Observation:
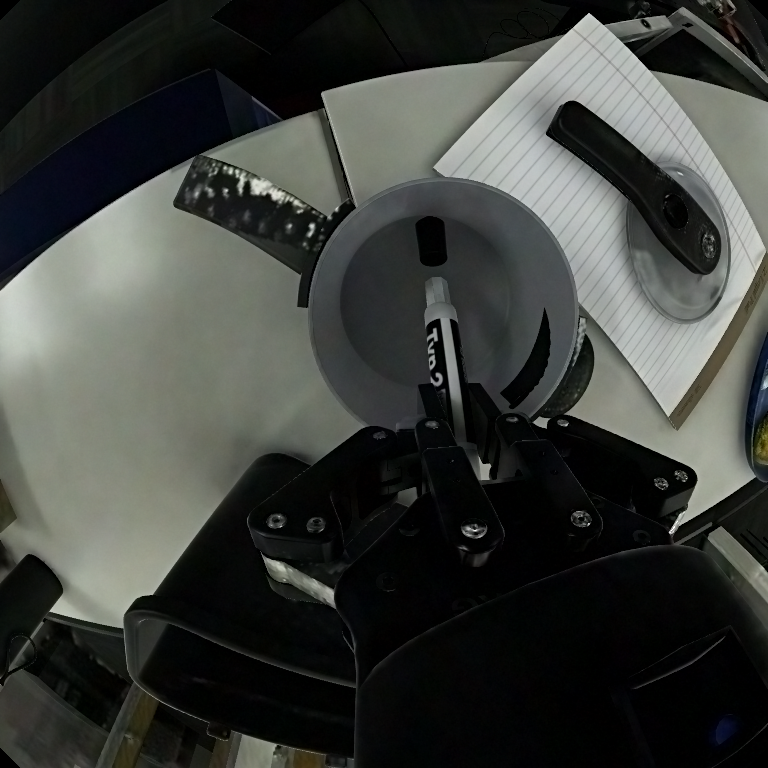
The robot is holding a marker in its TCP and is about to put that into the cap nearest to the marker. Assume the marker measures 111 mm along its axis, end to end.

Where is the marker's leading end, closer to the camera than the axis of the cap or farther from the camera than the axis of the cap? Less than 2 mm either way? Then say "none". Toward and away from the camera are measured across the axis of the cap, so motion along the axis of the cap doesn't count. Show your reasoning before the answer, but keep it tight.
Leading end at [435, 284], cap at [433, 259]
Gap along the axis ≈ 14.6 mm
Pushed straight in, it lands at [433, 263]
Its miss has a component of 3.6 px farther from the camera
Scale that way ≈ 0.96 px/mm
Offset = 3.6 / 0.96 = 3.8 mm
=> farther
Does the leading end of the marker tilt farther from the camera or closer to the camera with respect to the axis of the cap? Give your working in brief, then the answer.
If it were straight, the marker would be seen about 60° from end-on
It's seen about 47° from end-on
Its back end leans 60 - 47 = 13° closer to the camera, so its leading end points farther from the camera
=> farther
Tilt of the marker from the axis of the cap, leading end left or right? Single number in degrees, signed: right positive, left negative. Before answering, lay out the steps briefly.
Leading end at [435, 284]
50 mm back along its center line: [446, 360]
If it were straight, that would be at [443, 370]
The difference has a component of 4.1 px right
At about 2.01 px/mm, that's 4.1 / 2.01 = 2.0 mm
Its back end leans asin(2.0 / 50) = 2° that way, so its leading end points left
=> -2
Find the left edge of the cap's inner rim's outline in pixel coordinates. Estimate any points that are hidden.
[422, 260]
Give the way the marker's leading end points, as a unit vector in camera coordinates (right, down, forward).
[-0.03, -0.88, 0.46]
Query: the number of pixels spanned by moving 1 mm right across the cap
1.8
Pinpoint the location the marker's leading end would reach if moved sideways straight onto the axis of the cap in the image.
[436, 281]
